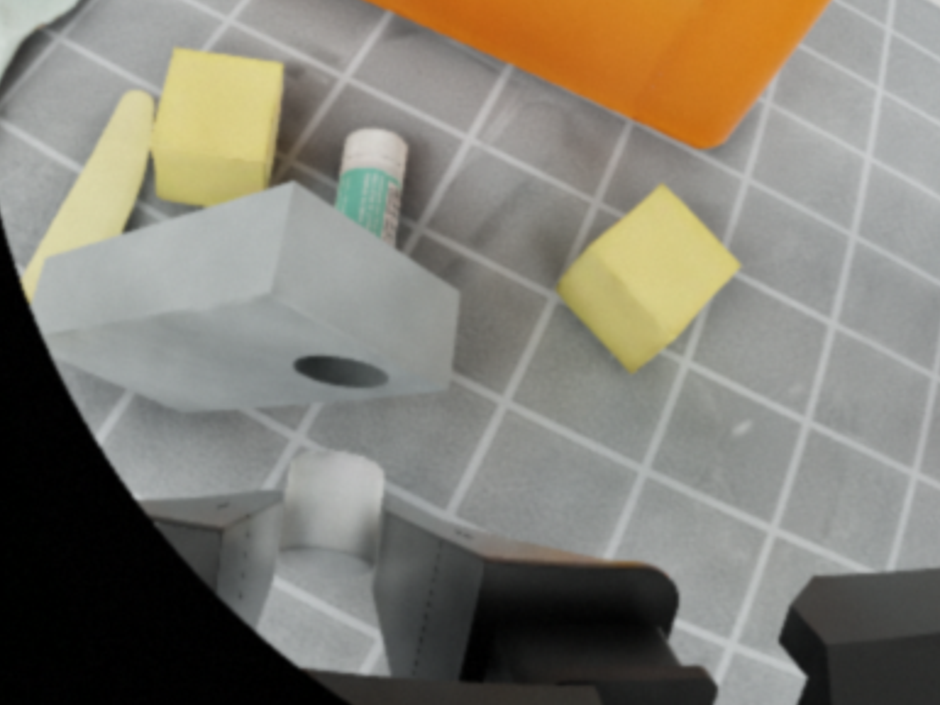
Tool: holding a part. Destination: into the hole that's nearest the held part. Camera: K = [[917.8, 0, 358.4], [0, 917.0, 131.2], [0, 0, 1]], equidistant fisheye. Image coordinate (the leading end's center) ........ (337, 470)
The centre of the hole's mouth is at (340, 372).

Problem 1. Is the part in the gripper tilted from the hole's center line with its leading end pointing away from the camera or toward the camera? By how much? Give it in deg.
Away, 13°
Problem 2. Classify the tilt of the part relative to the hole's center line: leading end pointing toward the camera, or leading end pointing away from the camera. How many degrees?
Away, 13°
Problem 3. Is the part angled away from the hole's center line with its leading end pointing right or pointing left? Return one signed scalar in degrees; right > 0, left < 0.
-1
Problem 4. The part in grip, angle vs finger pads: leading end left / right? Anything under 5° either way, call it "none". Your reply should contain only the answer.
none
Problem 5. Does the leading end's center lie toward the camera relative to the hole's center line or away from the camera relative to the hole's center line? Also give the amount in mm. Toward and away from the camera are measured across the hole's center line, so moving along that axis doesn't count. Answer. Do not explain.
0.0 mm
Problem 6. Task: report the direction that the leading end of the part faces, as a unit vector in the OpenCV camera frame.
[0.11, -0.69, 0.72]
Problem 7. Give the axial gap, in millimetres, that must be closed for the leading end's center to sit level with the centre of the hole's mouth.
21.6 mm
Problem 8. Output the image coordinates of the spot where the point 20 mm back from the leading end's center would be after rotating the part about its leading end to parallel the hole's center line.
(321, 563)
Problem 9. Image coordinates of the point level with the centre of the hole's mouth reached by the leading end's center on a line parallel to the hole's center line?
(353, 374)
